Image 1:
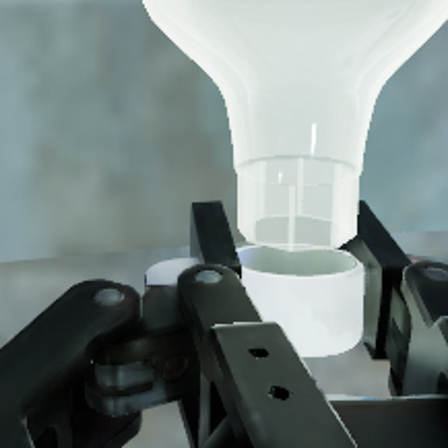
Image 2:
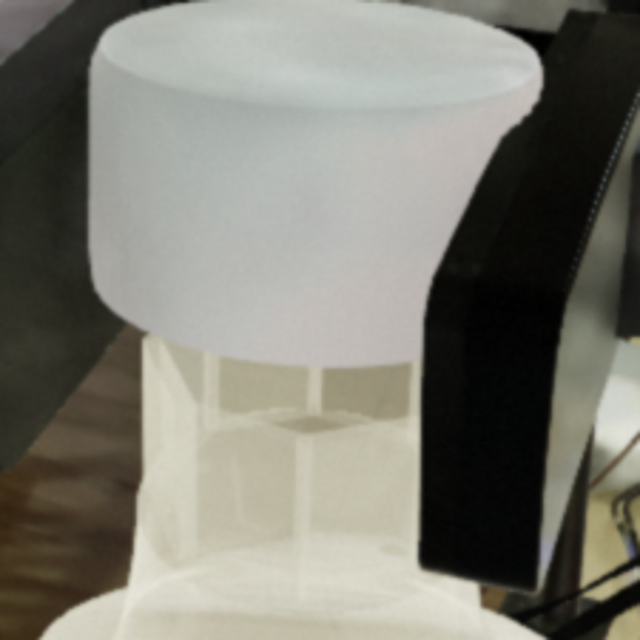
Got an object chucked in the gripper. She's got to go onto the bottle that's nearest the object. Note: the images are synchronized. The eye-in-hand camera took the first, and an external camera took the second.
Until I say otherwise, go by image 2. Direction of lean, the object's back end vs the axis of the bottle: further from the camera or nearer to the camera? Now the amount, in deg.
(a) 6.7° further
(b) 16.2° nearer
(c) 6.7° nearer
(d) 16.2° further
a
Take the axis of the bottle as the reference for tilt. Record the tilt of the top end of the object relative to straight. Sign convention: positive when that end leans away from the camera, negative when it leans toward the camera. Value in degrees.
6.7°
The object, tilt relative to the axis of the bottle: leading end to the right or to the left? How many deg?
1.2° left
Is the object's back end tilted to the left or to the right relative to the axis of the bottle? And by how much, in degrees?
1.2° right
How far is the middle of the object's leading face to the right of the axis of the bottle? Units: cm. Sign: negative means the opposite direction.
-0.06
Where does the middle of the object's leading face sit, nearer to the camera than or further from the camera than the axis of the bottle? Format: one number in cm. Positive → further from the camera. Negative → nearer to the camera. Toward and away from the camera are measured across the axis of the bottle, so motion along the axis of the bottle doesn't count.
-0.22
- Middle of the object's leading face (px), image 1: (293, 259)
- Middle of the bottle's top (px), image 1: (295, 231)
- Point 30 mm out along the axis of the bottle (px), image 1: (292, 357)
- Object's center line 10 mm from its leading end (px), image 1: (292, 303)
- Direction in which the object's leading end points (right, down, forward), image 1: [-0.01, -0.99, -0.12]
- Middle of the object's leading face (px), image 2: (307, 275)
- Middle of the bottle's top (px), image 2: (312, 348)
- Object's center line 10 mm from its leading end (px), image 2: (314, 139)
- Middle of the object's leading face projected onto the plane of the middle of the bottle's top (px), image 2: (304, 364)
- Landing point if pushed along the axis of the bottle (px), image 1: (294, 227)
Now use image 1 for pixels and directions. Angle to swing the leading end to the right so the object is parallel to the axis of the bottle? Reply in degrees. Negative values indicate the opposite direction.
+0.5
